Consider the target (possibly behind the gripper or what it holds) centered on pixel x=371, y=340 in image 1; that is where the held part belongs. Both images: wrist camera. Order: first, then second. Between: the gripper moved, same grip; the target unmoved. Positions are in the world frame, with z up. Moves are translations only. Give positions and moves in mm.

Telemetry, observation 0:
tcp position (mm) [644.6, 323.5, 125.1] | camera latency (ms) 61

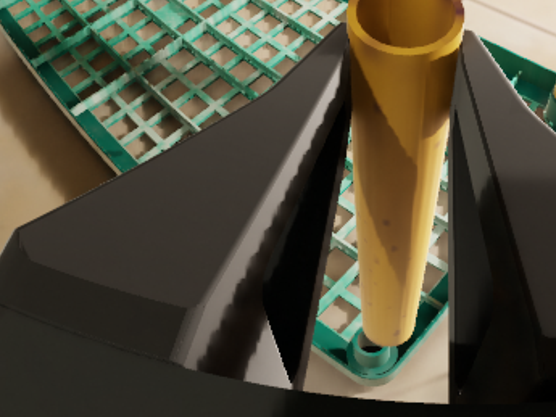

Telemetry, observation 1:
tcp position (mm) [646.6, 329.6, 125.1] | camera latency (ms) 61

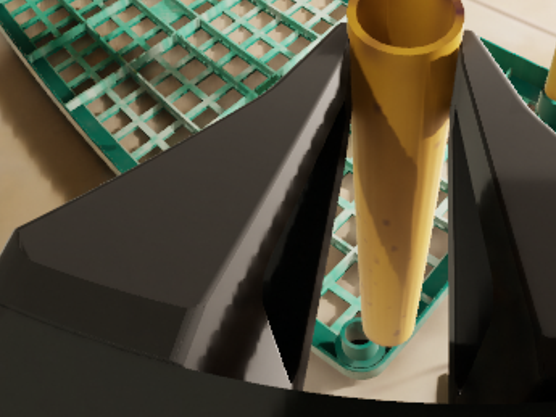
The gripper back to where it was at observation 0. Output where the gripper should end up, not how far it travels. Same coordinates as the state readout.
[644.6, 323.5, 125.1]
